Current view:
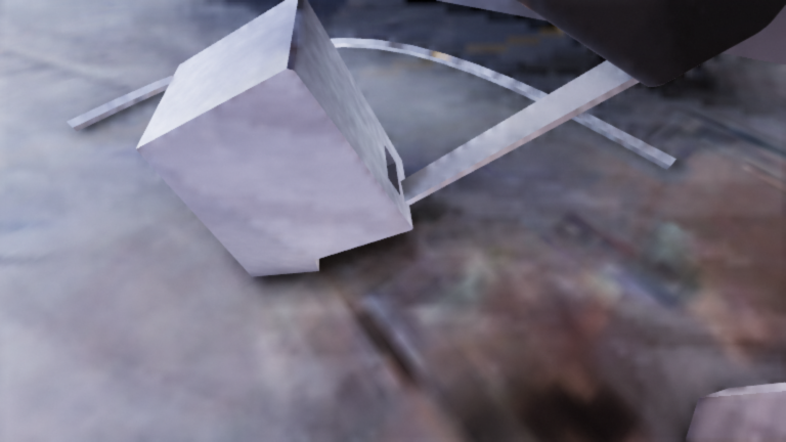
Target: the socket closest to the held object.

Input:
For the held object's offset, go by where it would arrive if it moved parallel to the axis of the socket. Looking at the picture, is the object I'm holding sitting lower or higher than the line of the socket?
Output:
lower

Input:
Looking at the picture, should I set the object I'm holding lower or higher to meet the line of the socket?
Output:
higher

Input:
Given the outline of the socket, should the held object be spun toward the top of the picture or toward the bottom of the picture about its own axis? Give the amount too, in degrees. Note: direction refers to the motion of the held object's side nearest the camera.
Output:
6 degrees up

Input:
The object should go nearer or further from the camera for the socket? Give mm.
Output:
Further, 6.6 mm.

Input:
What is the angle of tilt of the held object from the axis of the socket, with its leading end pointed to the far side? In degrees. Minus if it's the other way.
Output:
10

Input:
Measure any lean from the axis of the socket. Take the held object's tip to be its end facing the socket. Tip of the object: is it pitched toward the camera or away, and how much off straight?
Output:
Away, 10°

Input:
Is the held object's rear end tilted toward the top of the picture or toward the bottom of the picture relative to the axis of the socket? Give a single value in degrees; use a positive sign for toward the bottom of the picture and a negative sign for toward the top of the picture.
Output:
-9
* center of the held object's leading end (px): [405, 193]
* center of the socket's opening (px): [392, 169]
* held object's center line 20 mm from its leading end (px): [483, 150]
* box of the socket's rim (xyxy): [384, 143, 400, 195]
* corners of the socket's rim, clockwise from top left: [384, 143], [395, 162], [400, 195], [388, 178]
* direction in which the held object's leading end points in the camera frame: [-0.80, 0.40, 0.45]
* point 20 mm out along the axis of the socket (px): [468, 141]
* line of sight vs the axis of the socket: 77 degrees
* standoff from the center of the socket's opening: 2.6 mm
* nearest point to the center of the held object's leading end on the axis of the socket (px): [401, 166]
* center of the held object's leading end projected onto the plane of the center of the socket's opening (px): [395, 196]
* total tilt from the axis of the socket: 13 degrees
